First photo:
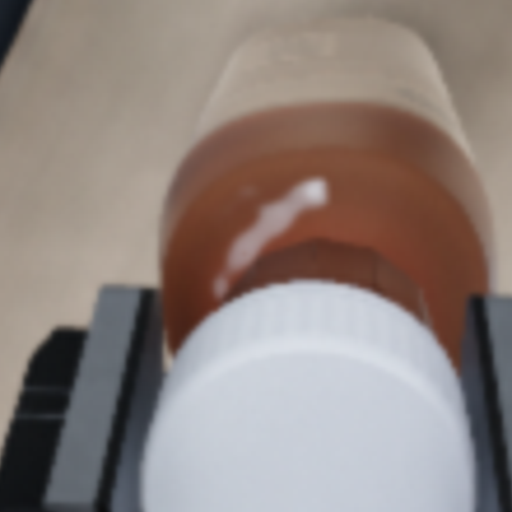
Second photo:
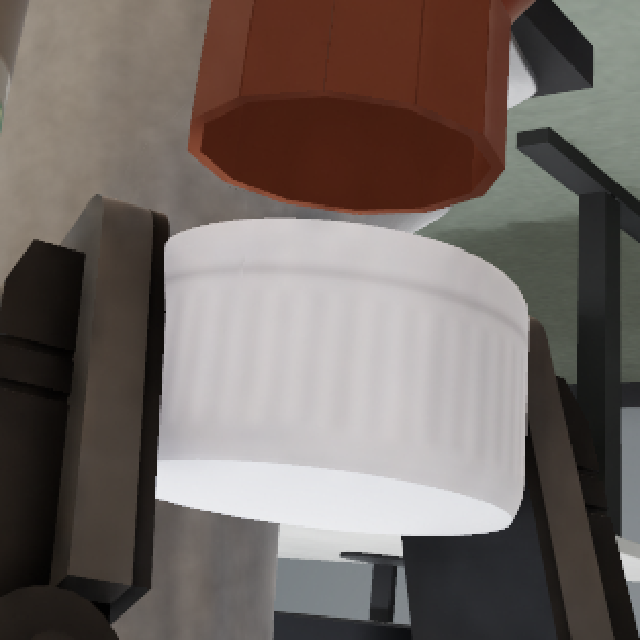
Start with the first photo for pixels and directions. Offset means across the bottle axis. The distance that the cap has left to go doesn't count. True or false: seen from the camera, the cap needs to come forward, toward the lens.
False
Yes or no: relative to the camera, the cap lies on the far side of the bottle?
No
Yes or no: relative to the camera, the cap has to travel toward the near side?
No
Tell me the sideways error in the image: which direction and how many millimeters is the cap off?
Left, 1.1 mm
